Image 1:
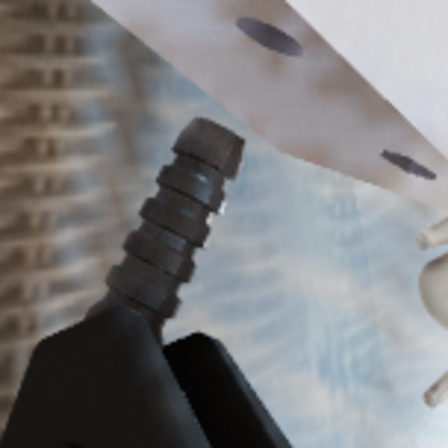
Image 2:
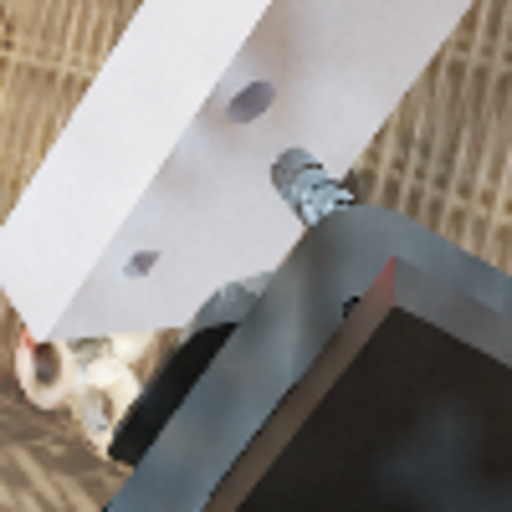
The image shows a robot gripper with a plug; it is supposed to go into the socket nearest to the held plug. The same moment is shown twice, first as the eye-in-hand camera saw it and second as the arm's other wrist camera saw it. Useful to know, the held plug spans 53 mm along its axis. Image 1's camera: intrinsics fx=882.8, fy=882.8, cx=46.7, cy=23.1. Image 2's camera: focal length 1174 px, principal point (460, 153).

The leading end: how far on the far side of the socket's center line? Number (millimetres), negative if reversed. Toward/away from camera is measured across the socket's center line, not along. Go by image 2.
-1
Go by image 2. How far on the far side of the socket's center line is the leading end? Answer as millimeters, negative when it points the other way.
-1
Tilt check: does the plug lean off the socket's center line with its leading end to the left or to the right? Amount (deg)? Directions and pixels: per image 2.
0 degrees
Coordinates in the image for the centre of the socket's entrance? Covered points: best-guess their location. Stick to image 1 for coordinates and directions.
(269, 37)
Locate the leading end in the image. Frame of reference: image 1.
(220, 128)
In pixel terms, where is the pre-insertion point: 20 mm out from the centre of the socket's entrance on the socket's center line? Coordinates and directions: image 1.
(198, 169)
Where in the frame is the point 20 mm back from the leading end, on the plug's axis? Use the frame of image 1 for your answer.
(152, 273)
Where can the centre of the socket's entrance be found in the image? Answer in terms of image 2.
(251, 102)
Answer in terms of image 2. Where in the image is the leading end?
(286, 162)
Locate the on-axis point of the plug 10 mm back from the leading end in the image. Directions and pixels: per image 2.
(318, 201)
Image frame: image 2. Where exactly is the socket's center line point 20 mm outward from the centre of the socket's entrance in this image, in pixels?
(315, 178)
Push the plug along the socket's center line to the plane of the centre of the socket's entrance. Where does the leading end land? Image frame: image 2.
(241, 108)
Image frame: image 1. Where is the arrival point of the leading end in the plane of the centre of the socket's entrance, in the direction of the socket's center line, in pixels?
(271, 33)
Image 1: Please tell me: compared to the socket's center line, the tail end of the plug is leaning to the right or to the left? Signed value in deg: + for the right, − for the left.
3
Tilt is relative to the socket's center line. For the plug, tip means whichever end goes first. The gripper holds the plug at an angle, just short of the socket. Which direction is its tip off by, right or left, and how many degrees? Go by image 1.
Left, 3 degrees
